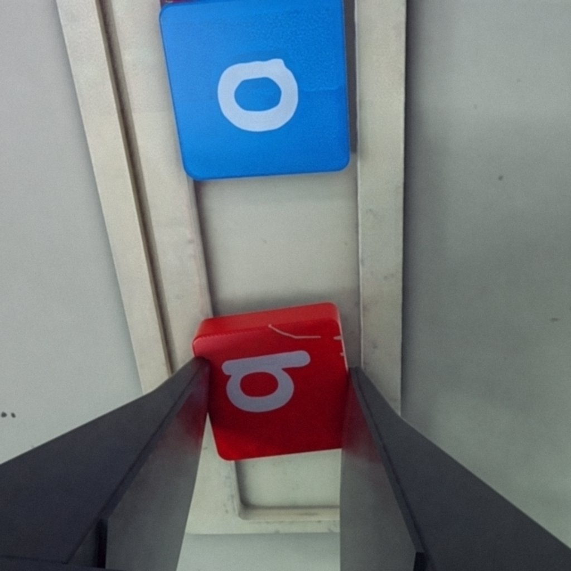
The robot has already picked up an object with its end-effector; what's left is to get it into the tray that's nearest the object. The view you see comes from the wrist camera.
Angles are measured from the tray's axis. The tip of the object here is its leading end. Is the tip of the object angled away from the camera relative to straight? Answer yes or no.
yes
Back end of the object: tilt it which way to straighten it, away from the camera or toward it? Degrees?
Away from the camera, 8°
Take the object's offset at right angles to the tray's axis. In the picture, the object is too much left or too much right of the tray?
Too much left
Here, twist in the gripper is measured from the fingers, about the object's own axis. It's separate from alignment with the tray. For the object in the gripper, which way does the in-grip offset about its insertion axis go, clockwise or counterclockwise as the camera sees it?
counterclockwise
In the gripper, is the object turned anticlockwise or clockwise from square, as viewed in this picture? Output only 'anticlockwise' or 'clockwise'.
anticlockwise
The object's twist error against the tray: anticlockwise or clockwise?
The twist error is anticlockwise.
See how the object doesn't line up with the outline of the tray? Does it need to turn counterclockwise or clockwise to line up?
clockwise
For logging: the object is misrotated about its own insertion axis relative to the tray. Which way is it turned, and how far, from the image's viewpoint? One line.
counterclockwise 6 degrees
